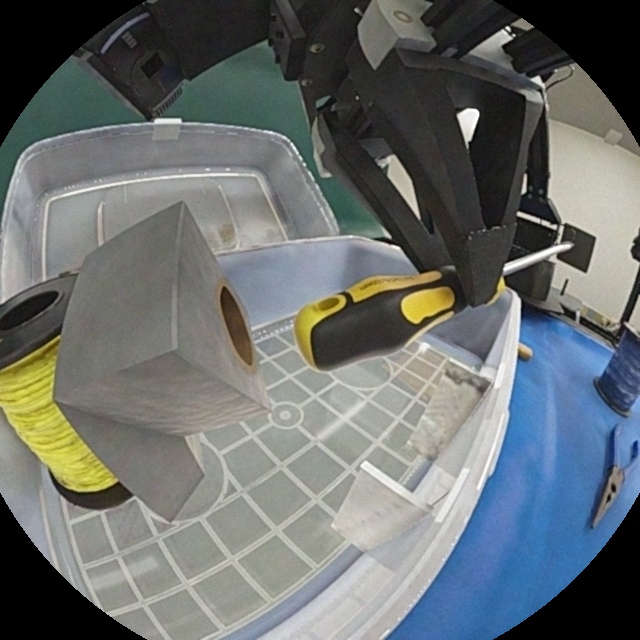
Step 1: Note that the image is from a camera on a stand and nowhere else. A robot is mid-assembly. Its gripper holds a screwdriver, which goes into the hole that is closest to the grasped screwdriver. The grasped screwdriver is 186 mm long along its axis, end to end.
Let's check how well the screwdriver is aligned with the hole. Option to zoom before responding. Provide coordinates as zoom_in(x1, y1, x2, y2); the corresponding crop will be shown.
zoom_in(160, 220, 540, 600)
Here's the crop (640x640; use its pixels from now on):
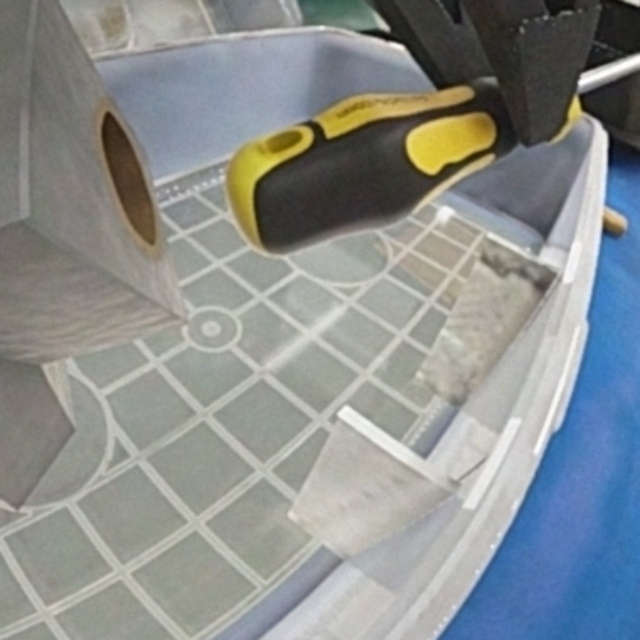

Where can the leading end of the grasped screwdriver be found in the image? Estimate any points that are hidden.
(230, 212)

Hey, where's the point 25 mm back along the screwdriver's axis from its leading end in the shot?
(345, 172)

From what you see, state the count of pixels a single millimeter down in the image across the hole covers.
5.3

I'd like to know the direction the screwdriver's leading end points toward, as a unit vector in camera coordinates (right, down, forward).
[-0.94, 0.32, -0.09]

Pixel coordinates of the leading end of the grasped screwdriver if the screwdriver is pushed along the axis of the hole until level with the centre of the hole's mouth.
(158, 236)

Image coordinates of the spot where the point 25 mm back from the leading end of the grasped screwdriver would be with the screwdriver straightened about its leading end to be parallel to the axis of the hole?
(344, 171)

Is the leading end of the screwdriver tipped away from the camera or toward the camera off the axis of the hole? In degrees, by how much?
0 degrees

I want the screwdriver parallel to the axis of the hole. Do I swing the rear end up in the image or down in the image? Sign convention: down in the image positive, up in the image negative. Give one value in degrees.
0

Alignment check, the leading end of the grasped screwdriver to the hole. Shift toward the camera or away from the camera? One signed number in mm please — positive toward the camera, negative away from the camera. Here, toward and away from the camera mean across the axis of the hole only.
6.3

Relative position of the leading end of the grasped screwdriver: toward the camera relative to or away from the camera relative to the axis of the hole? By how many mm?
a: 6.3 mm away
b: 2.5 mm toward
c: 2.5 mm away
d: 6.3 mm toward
a
